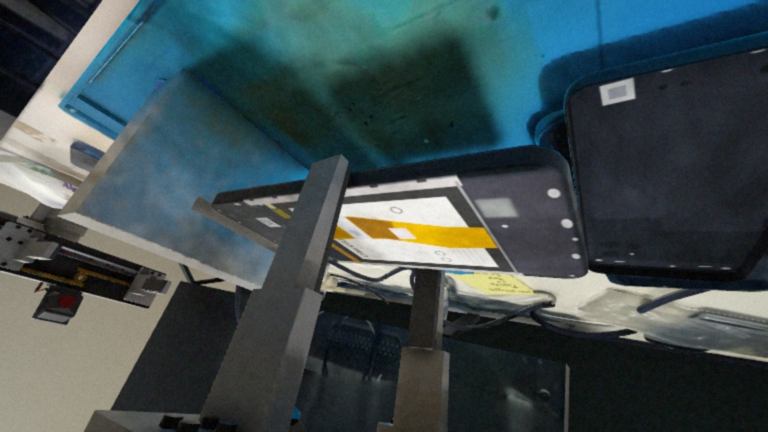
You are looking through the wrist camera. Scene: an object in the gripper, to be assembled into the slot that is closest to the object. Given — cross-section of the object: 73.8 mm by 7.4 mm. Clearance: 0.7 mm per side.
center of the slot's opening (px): (248, 231)
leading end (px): (263, 230)
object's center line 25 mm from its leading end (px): (290, 230)
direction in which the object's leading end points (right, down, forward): [-0.81, 0.03, 0.59]
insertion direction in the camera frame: [-0.80, 0.03, 0.59]
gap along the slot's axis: 24.5 mm
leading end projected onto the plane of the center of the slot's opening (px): (242, 231)
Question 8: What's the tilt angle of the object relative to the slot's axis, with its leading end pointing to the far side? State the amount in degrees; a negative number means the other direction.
0
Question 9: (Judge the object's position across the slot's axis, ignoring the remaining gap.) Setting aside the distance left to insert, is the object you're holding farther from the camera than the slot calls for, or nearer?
Nearer
